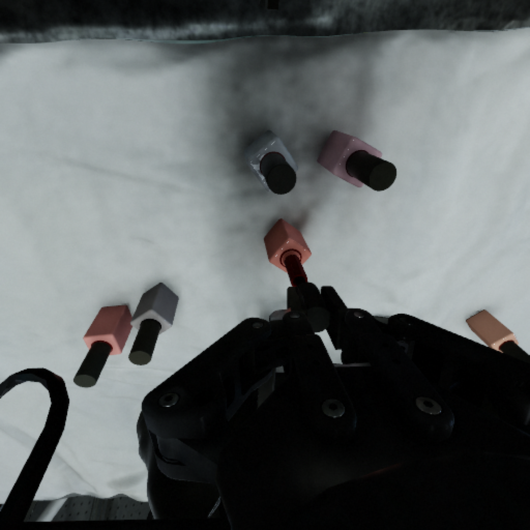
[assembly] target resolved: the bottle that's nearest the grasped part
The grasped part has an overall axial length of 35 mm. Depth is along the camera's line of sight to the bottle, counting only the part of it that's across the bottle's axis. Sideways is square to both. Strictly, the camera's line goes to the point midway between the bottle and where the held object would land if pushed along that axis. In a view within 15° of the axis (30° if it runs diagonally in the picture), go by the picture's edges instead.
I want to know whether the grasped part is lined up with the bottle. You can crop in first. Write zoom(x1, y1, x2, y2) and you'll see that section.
zoom(250, 240, 360, 350)
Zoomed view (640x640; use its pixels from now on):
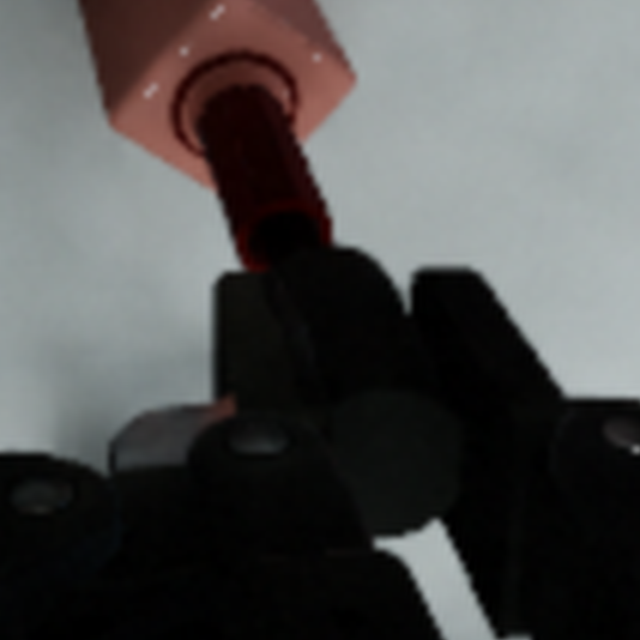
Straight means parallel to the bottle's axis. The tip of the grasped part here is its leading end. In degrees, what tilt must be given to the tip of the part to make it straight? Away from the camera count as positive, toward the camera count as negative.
-14°
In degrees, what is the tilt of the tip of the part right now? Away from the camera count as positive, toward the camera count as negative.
+14°
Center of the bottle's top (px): x=285, y=241
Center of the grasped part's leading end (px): x=325, y=310
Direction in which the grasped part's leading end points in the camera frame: [-0.02, -0.33, 0.95]
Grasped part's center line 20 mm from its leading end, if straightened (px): x=370, y=427
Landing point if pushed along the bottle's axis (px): x=297, y=239
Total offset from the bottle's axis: 1.6 mm
